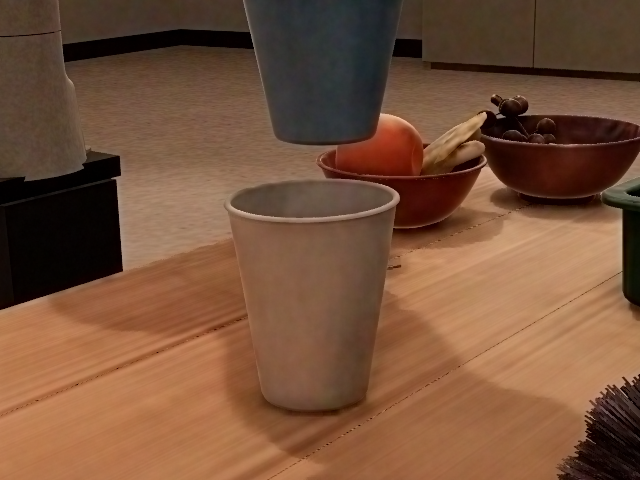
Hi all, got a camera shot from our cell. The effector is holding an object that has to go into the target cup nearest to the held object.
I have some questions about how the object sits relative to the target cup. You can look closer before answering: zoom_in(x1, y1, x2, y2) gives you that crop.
zoom_in(120, 0, 460, 340)
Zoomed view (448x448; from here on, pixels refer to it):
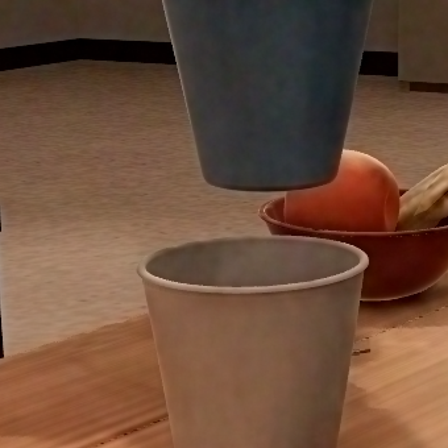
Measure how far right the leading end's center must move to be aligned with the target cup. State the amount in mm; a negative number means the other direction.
-7
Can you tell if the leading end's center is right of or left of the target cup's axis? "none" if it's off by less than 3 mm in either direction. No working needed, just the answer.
right
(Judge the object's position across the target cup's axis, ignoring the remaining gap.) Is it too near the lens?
Yes
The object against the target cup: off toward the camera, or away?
toward the camera
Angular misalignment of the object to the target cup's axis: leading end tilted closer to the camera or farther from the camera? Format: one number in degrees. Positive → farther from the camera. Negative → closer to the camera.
-0.5
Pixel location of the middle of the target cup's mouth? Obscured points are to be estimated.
(253, 260)
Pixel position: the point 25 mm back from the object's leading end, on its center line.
(269, 116)
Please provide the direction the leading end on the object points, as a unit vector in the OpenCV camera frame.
[0.02, 0.96, 0.27]
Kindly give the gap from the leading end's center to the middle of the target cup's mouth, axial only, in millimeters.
34
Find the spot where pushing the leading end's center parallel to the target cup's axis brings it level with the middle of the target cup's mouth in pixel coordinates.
(271, 267)
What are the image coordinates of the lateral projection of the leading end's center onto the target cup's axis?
(251, 175)
